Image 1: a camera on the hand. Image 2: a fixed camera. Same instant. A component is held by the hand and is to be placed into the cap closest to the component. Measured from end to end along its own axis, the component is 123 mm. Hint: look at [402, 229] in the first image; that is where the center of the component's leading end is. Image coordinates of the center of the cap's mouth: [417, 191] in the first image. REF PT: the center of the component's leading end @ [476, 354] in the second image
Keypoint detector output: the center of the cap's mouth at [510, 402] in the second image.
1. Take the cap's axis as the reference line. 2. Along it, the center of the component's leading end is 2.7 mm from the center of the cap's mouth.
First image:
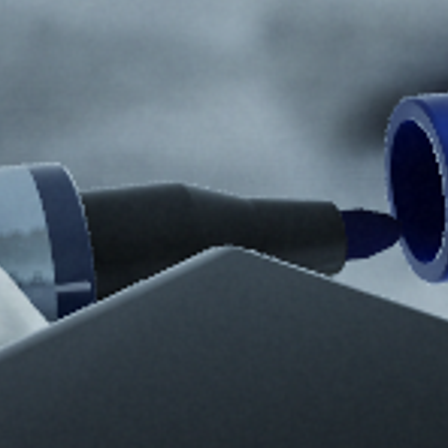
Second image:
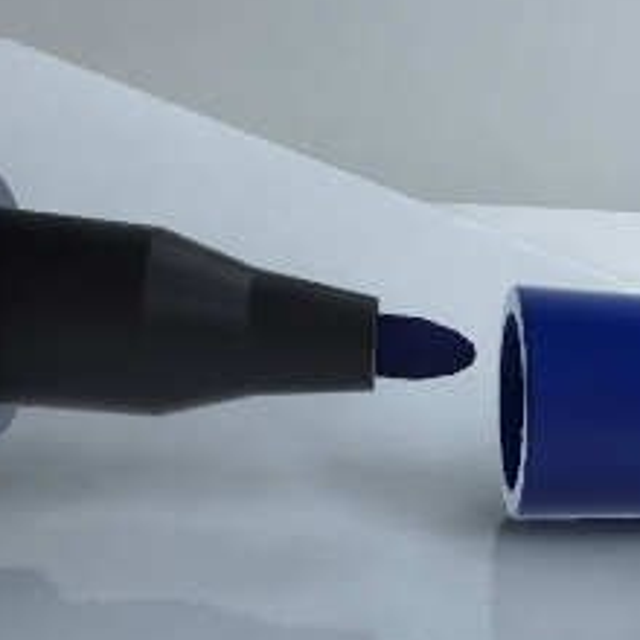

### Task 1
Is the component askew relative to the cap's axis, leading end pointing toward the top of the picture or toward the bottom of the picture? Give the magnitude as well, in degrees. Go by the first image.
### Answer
1° down
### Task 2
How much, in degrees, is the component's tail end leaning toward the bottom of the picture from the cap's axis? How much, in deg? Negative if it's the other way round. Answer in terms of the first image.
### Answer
-1
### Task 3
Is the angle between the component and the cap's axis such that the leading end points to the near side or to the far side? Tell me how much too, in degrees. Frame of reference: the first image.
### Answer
5° to the far side
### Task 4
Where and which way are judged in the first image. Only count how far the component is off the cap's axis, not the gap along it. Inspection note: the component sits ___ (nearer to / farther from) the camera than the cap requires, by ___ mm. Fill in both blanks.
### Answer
Nearer to, 1.9 mm
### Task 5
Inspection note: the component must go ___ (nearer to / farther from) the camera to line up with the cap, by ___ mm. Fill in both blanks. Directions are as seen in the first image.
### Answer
Farther from, 1.9 mm
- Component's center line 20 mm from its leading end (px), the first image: [193, 253]
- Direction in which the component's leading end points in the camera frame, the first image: [0.95, -0.11, 0.29]
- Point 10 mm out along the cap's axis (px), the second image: [371, 398]
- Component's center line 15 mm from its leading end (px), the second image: [256, 332]
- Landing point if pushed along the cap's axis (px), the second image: [513, 356]
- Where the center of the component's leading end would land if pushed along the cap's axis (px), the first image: [429, 225]
